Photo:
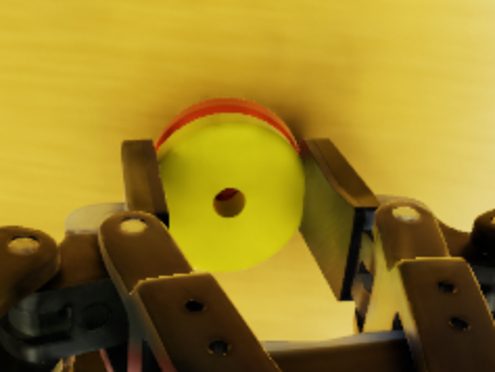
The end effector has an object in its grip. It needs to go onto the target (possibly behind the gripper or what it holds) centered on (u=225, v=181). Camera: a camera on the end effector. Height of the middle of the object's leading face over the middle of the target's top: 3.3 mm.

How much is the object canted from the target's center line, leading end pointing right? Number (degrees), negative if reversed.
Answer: -9.6
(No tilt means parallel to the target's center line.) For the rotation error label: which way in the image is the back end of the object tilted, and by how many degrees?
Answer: Right, 9.6°
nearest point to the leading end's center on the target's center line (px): [225, 187]
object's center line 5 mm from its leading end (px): [226, 195]
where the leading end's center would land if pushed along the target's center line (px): [223, 181]
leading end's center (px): [222, 186]
